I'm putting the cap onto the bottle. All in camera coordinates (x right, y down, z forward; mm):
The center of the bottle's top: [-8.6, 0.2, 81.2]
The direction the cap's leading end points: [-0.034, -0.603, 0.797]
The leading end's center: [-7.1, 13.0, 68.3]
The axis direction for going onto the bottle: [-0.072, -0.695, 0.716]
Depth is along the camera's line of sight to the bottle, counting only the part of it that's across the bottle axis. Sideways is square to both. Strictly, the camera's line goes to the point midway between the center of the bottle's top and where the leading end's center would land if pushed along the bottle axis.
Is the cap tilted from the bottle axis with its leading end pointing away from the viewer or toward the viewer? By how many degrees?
Away, 7°

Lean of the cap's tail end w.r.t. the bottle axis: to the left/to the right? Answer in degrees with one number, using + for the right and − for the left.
-3

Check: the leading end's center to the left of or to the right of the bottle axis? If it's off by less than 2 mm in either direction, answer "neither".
neither
